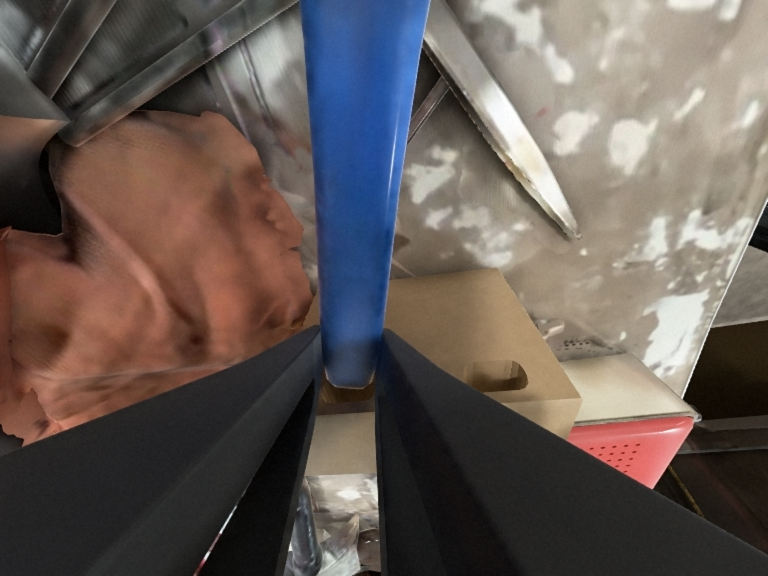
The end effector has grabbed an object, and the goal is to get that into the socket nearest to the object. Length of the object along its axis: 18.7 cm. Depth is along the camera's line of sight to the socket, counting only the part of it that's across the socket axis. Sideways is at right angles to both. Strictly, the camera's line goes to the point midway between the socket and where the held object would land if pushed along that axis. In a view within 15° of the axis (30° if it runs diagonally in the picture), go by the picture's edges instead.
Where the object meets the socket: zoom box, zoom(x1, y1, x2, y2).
zoom(190, 240, 400, 450)
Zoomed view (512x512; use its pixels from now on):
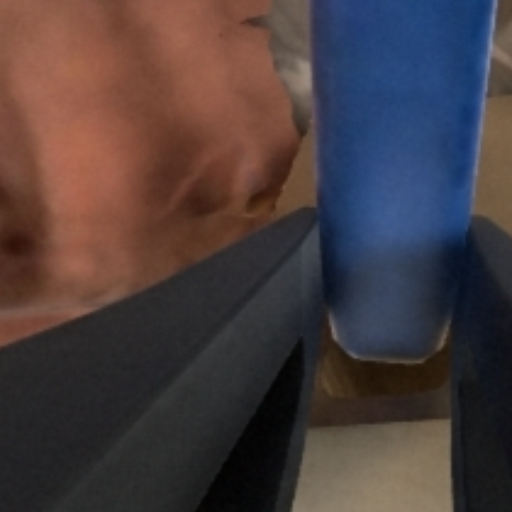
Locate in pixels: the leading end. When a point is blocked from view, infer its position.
(389, 345)
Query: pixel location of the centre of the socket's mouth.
(389, 357)
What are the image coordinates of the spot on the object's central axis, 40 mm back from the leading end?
(400, 117)
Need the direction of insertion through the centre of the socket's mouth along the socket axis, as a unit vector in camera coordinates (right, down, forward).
[0.16, 0.82, 0.55]
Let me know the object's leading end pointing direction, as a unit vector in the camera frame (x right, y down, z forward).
[-0.11, 0.75, 0.65]
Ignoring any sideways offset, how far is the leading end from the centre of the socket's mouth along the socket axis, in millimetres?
2.6 mm
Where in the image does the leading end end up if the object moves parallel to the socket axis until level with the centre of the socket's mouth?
(393, 357)
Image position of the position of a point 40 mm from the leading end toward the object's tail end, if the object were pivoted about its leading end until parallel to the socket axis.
(298, 88)
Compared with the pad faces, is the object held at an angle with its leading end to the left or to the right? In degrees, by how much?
0 deg
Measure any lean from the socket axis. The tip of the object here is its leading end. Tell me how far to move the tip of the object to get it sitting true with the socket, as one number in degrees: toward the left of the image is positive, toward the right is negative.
-11°
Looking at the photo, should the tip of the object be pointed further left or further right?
It should be pointed further right.
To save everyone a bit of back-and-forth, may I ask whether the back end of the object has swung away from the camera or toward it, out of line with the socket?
Toward
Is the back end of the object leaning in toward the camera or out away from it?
toward
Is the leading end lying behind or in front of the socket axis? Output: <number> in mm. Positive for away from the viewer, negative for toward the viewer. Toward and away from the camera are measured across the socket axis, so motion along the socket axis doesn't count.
-0.4
